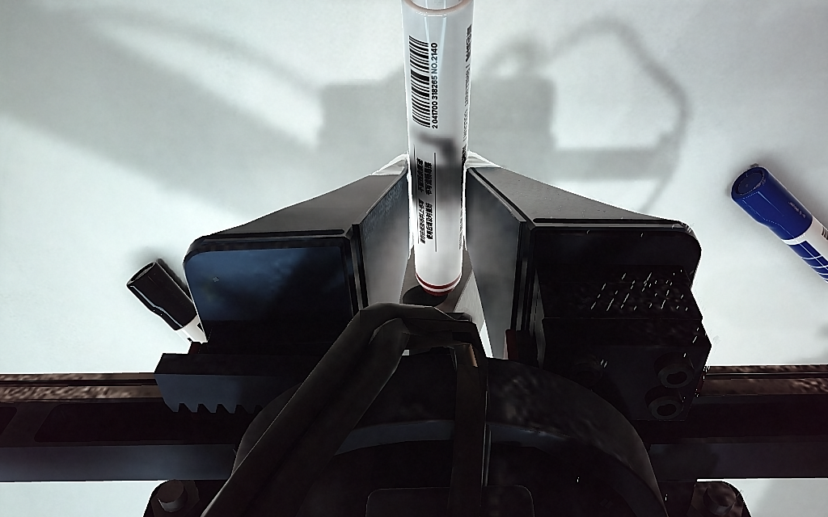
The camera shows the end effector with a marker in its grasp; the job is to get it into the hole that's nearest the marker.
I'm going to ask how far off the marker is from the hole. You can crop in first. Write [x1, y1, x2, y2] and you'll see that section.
[310, 110, 550, 350]
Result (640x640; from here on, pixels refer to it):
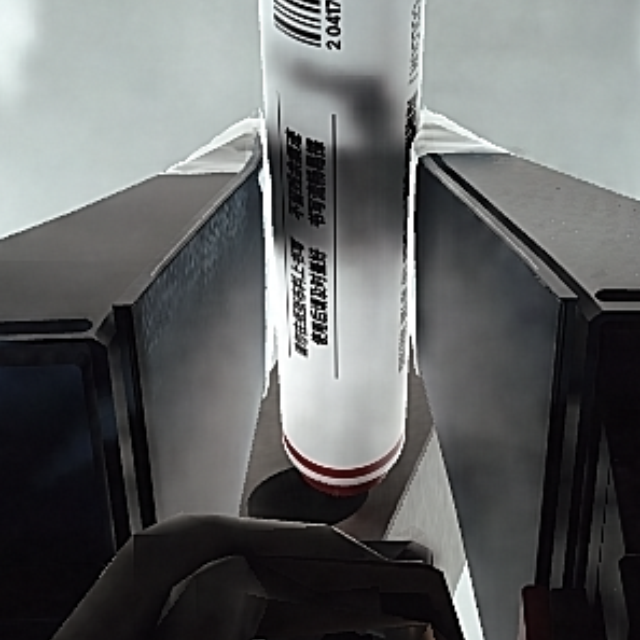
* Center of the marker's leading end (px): [343, 458]
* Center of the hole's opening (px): [307, 497]
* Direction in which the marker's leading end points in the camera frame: [0.03, 0.54, 0.84]
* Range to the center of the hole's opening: 22.1 cm
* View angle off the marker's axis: 30°
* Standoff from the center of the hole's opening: 4 mm
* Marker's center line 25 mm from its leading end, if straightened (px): [310, 287]
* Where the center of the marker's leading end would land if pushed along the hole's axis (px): [348, 484]
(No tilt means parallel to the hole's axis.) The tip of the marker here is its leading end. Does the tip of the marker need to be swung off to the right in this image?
Yes.
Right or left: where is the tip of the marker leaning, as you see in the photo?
left
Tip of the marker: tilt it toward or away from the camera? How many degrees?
Toward, 29°
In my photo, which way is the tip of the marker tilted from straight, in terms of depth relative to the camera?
Away from the camera
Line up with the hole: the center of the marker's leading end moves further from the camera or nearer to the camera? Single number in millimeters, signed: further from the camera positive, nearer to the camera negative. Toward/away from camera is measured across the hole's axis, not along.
-1
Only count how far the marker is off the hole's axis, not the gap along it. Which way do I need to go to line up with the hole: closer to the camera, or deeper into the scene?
Closer to the camera.
